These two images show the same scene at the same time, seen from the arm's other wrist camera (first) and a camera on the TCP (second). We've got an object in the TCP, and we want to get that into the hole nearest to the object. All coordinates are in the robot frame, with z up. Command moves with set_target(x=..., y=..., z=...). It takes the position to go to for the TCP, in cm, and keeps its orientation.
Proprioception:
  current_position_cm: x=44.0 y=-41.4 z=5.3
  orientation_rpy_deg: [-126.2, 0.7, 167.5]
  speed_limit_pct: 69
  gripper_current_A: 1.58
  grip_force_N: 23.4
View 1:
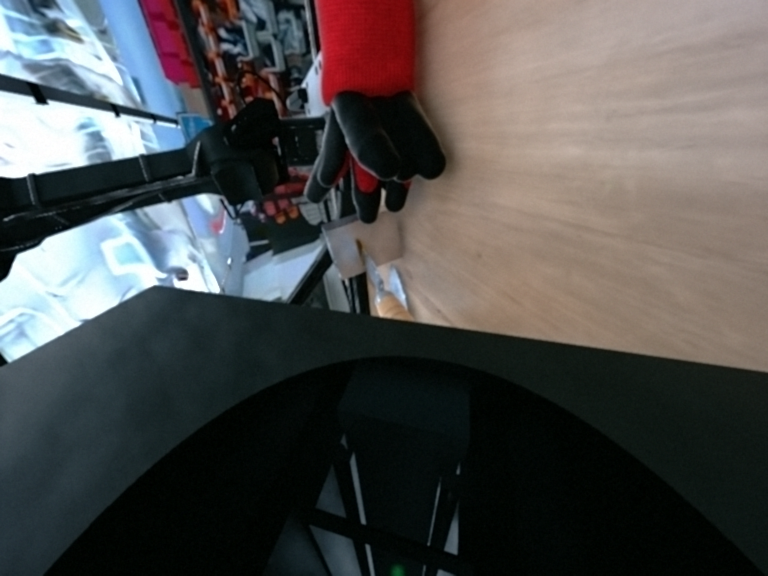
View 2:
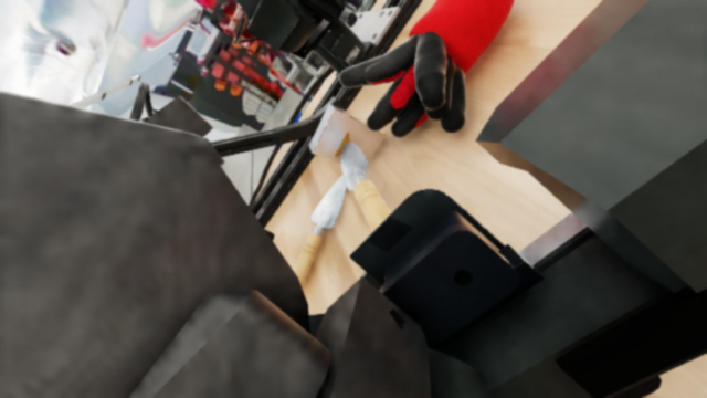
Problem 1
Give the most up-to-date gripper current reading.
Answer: 1.58 A
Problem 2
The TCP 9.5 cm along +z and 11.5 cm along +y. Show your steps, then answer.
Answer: Now at x=44.0 y=-41.4 z=5.3
Move by x=0.0 y=11.5 z=9.5
x: 44.0 + 0.0 = 44.0
y: -41.4 + 11.5 = -29.9
z: 5.3 + 9.5 = 14.8
Final answer: set_target(x=44.0, y=-29.9, z=14.8)
